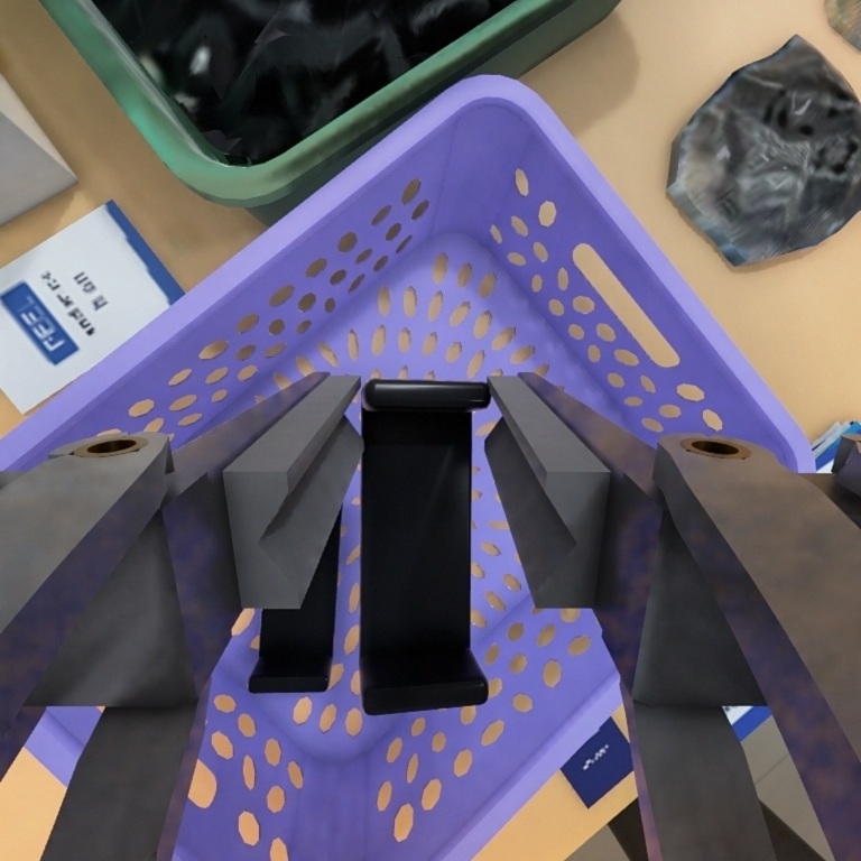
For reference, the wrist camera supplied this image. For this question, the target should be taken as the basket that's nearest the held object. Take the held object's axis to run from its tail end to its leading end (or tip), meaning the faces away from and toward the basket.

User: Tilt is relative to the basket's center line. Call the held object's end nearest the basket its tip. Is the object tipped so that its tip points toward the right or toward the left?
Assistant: Its tip points toward the left.
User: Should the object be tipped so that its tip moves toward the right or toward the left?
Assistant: Its tip should move toward the right.
